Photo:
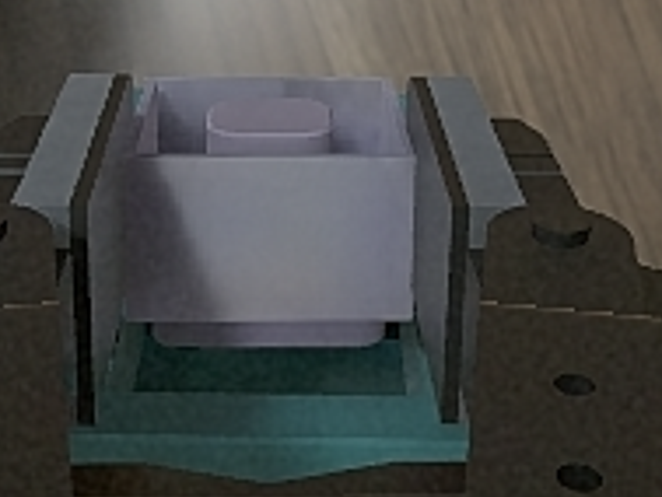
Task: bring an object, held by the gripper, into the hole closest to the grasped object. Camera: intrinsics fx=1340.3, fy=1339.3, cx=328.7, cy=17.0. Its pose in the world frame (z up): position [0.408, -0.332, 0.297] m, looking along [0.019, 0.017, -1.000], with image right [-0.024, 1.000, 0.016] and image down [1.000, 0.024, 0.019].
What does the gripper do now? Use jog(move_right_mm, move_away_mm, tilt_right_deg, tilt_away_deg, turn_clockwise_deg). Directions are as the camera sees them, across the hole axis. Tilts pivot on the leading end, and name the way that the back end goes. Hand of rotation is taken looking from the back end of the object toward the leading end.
jog(0.2, 0.4, 1, -5, 2)
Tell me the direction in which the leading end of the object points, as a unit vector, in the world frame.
[0.98, 0.01, -0.21]
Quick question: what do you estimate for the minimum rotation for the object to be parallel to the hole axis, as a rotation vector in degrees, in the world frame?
[0, 5, -1]
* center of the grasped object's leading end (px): (269, 298)
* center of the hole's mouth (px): (270, 311)
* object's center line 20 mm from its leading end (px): (270, 143)
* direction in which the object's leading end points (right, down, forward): [-0.02, 0.97, 0.23]
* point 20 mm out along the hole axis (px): (273, 163)
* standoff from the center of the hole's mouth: 2.0 mm
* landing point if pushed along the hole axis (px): (269, 313)
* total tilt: 5°
